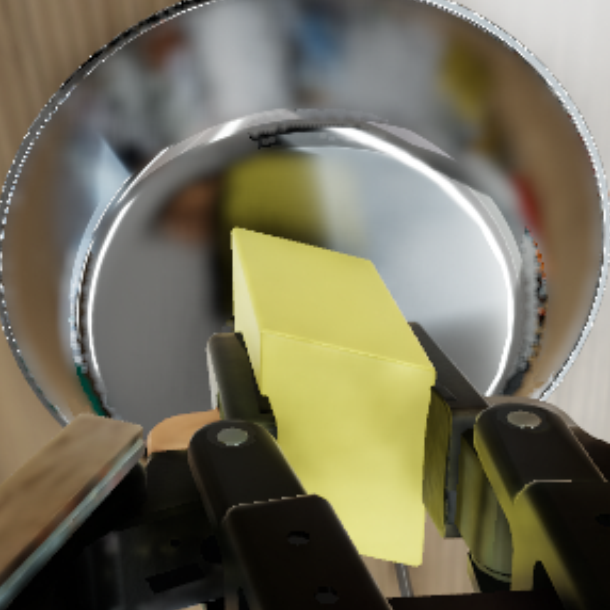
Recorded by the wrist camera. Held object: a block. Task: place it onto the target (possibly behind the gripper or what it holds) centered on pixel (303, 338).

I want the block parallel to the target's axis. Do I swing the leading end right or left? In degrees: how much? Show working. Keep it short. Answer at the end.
Leading end at (301,332)
30 mm back along its center line: (333,419)
If it were straight, that would be at (321,425)
The difference has a component of 12.7 px right
At about 6.01 px/mm, that's 12.7 / 6.01 = 2.1 mm
Its tail end leans asin(2.1 / 30) = 4° that way, so its leading end points left
Final answer: Right, 4 deg

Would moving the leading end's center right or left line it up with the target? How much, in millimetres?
Right, 0.1 mm

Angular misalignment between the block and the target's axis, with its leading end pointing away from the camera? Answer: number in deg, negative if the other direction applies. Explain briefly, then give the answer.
If it were straight, the block would be seen about 32° from end-on
It's seen about 31° from end-on
Its tail end leans 32 - 31 = 1° closer to the camera, so its leading end points farther from the camera
Final answer: +1

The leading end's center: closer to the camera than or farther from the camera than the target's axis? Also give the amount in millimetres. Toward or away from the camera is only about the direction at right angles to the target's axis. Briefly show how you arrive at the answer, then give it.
Leading end at (301,332), target at (303,338)
Gap along the axis ≈ 3.8 mm
Pushed straight on, it lands at (299,322)
Its miss has a component of 16.6 px closer to the camera
Scale that way ≈ 4.19 px/mm
Offset = 16.6 / 4.19 = 4.0 mm
Final answer: Closer, 4.0 mm
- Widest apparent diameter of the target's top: 457 px
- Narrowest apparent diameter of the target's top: 380 px
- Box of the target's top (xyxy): [82, 126, 535, 507]
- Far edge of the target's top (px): (339,506)
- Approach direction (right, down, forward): [0.07, -0.45, 0.89]
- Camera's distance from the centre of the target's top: 19.0 cm
